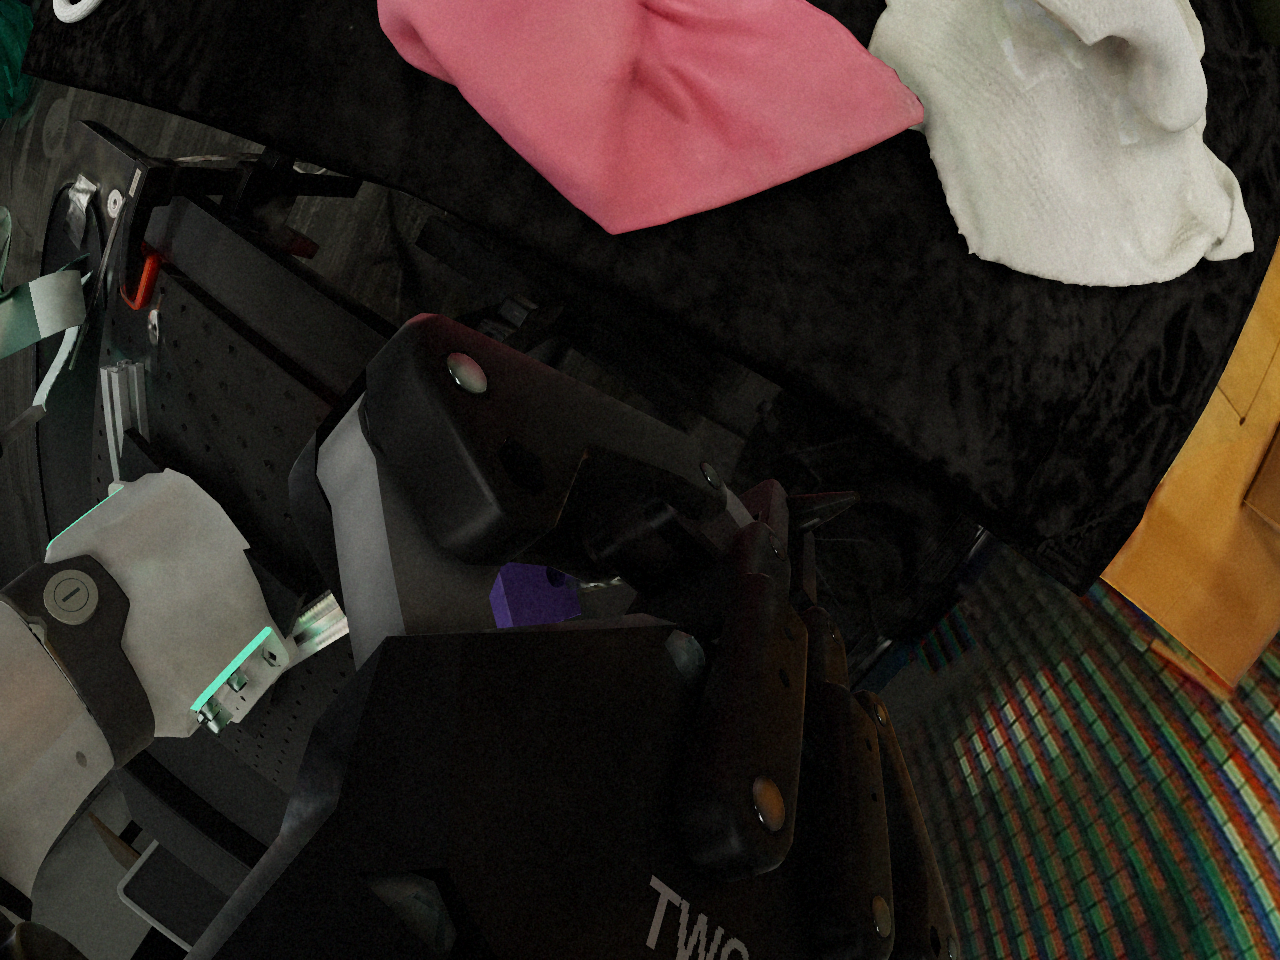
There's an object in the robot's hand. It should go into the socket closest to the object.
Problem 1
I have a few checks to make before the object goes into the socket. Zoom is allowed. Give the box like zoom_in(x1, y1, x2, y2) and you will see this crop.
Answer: zoom_in(510, 540, 610, 640)
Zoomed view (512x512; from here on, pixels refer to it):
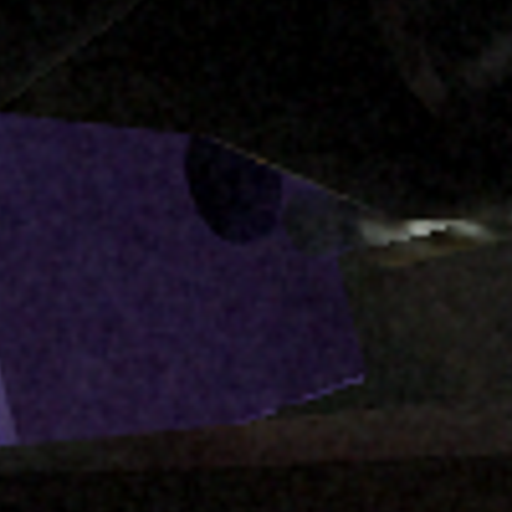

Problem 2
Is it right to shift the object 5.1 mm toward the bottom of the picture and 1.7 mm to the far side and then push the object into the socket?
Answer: No. That move goes the wrong way. Tilt the object's back end 24° to the far side, pivoting on its leading end. Move the object 5.1 mm toward the top of the picture and 1.7 mm to the far side. Then slide it straight in.

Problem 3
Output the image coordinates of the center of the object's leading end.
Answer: [317, 221]

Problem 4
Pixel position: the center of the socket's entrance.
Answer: [234, 176]

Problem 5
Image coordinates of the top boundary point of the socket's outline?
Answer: [218, 107]

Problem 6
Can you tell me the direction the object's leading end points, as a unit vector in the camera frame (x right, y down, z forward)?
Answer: [-0.51, 0.27, 0.81]

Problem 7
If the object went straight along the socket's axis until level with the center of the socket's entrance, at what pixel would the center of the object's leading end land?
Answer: [235, 239]

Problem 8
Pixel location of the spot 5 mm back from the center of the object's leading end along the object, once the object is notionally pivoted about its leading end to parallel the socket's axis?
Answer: [364, 210]
